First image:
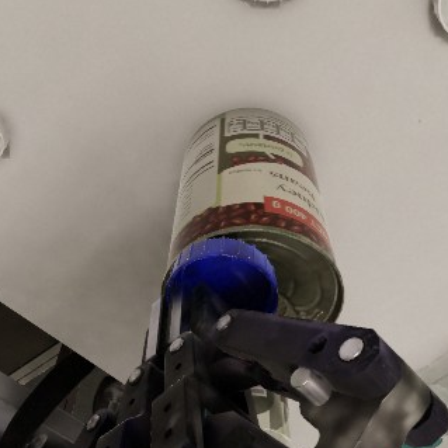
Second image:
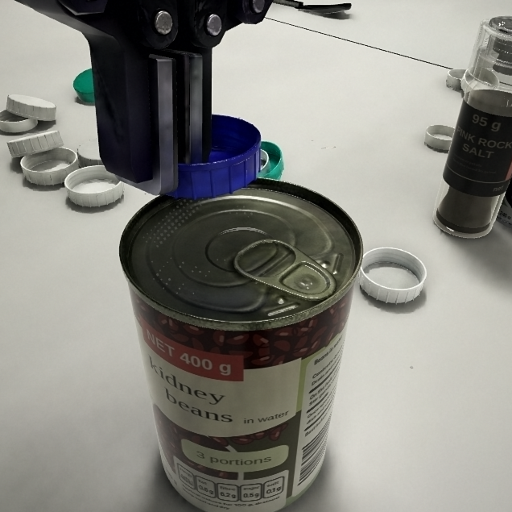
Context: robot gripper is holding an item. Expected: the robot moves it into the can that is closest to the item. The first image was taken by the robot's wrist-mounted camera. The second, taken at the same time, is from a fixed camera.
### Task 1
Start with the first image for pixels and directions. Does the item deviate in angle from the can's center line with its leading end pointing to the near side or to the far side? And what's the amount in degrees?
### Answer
far side, 2.9 degrees

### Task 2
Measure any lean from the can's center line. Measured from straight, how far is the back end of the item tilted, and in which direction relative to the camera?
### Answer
2.9°, toward the camera

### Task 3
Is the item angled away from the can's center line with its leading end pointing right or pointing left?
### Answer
right

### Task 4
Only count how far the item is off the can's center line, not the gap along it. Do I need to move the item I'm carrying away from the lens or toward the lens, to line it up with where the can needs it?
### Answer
I need to move it away from the lens.

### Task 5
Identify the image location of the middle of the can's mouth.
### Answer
(251, 302)

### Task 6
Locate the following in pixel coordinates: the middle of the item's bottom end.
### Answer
(223, 279)

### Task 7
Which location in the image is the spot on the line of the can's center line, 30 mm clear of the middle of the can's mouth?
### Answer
(253, 359)

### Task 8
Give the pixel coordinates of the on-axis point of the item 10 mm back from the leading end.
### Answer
(221, 297)

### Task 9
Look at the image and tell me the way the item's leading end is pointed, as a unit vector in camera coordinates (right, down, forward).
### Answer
[0.10, -0.60, 0.79]

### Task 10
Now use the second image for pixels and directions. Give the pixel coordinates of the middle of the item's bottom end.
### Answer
(201, 170)

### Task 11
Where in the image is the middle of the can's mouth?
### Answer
(243, 236)

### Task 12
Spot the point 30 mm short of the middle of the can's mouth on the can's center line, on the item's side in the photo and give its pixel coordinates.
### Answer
(243, 148)

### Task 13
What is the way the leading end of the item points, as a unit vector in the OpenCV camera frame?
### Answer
[-0.01, 0.81, 0.59]

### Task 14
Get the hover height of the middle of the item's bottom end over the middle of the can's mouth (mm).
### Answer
11.1 mm

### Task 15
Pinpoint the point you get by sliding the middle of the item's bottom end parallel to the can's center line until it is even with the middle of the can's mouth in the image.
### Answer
(202, 199)

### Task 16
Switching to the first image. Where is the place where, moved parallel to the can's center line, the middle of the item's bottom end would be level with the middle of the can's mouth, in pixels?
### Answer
(223, 260)
